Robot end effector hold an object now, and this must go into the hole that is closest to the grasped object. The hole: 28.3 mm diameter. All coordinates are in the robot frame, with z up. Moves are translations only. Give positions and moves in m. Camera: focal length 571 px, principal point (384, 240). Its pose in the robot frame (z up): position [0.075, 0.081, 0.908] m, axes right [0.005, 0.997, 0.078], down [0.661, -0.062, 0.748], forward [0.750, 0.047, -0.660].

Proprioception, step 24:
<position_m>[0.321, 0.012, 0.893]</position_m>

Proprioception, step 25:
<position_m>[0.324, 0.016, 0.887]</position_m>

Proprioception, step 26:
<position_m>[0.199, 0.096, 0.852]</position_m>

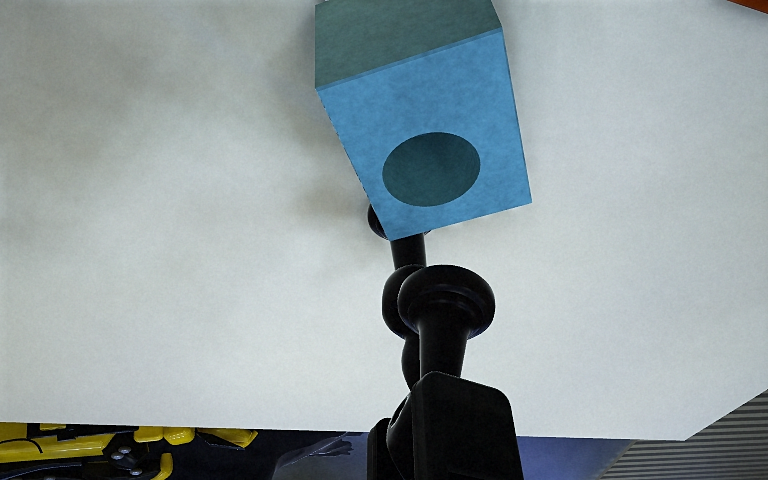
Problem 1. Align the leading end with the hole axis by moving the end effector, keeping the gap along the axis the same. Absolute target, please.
[0.182, 0.095, 0.852]
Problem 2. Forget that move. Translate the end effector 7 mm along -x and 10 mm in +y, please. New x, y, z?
[0.192, 0.106, 0.852]
